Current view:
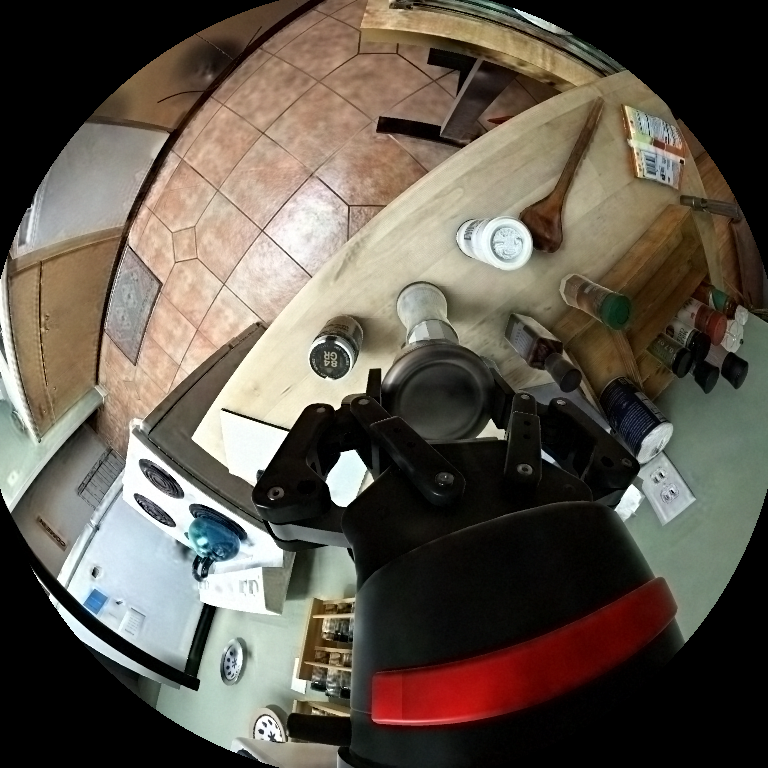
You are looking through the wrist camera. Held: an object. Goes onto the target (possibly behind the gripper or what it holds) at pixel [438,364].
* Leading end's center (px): (424, 372)
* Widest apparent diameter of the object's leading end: 66 px
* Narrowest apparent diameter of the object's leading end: 62 px
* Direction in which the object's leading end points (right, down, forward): [-0.01, -0.32, 0.95]
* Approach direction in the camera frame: [0.05, -0.52, 0.85]
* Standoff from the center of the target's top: 8.2 mm
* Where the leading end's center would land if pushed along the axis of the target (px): (423, 367)

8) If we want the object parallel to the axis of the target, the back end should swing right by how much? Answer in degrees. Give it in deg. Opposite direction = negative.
-6

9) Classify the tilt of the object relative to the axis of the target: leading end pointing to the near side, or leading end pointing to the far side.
Far side

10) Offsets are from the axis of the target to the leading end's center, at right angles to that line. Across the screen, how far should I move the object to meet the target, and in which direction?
11.5 mm to the right

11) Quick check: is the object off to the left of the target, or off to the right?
It's off to the left.
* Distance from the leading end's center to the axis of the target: 11.5 mm
